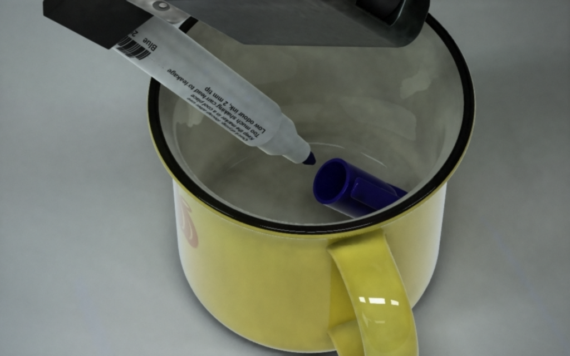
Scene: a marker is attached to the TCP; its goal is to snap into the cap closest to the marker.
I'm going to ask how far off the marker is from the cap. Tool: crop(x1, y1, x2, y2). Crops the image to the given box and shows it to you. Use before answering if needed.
crop(240, 40, 450, 250)
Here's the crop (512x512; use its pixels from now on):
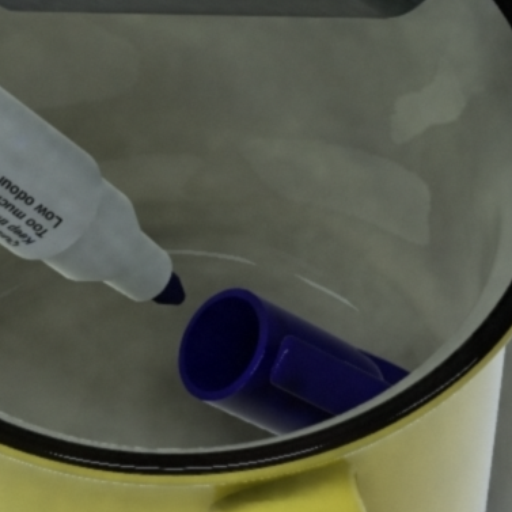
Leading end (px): x=181, y=299
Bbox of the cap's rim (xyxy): [184, 296, 259, 391]
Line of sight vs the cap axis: 47 degrees
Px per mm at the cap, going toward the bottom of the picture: 7.6
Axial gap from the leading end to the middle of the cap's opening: 15.6 mm
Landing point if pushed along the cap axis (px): x=261, y=339
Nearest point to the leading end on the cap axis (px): x=141, y=304
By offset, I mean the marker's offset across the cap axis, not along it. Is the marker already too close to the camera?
Yes
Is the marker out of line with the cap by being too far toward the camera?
Yes
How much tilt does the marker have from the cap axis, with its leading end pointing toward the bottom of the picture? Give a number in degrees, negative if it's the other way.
+7
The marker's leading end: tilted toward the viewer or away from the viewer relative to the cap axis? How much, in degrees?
Away, 5 degrees
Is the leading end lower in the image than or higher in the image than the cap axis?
Higher
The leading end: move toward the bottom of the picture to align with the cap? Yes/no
Yes
